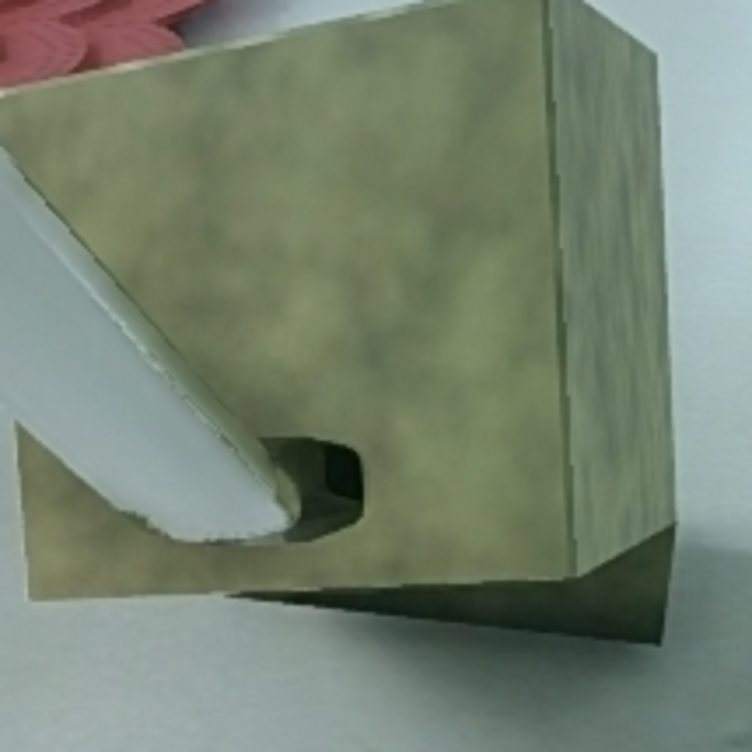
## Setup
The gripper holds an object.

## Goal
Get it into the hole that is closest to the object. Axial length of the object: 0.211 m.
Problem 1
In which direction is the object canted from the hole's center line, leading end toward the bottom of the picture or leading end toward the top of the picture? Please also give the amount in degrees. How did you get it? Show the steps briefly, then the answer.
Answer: Leading end at (225,516)
30 mm back along its center line: (91,388)
If it were straight, that would be at (43,560)
The difference has a component of 156.1 px toward the top of the picture
At about 18.16 px/mm, that's 156.1 / 18.16 = 8.6 mm
Its rear end leans asin(8.6 / 30) = 17° that way, so its leading end points toward the bottom of the picture
Final answer: Down, 17°
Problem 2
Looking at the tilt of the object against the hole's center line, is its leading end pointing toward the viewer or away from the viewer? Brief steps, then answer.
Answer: Leading end at (225,516)
30 mm back along its center line: (91,388)
If it were straight, that would be at (43,560)
The difference has a component of 73.6 px toward the viewer
At about 17.05 px/mm, that's 73.6 / 17.05 = 4.3 mm
Its rear end leans asin(4.3 / 30) = 8° that way, so its leading end points away from the viewer
Final answer: Away
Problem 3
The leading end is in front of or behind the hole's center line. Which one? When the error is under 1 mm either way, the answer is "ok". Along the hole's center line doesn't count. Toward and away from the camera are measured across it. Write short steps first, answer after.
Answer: Leading end at (225,516), hole at (260,492)
Gap along the axis ≈ 3.9 mm
Pushed straight in, it lands at (243,512)
Its miss has a component of 20.1 px away from the viewer
Scale that way ≈ 14.27 px/mm
Offset = 20.1 / 14.27 = 1.4 mm
Final answer: Behind
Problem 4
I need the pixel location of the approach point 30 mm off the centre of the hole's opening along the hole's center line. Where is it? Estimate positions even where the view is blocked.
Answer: (89,529)
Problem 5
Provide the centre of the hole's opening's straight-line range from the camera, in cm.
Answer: 14.0 cm
